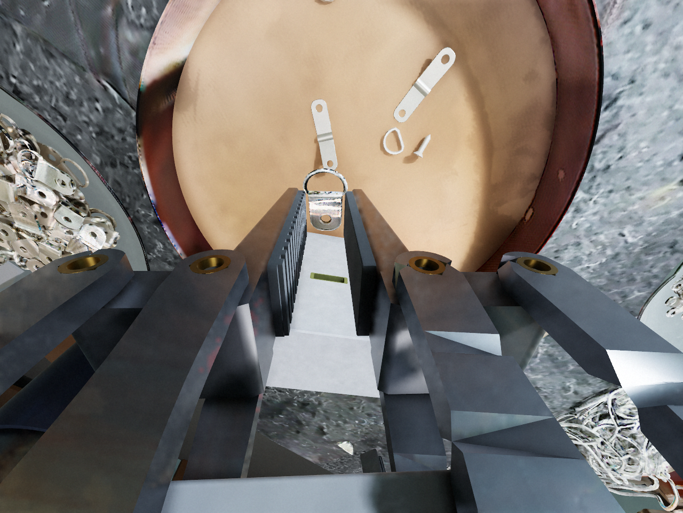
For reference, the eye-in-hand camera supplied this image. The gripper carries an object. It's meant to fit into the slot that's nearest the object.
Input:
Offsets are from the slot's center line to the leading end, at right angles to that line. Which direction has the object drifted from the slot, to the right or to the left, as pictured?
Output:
It has drifted to the left.
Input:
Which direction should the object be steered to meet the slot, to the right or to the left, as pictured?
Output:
It should be steered to the right.
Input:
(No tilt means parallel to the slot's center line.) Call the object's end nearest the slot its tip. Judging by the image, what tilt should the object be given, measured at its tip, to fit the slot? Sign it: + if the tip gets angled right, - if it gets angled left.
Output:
-8°
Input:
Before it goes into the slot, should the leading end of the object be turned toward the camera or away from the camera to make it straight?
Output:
toward
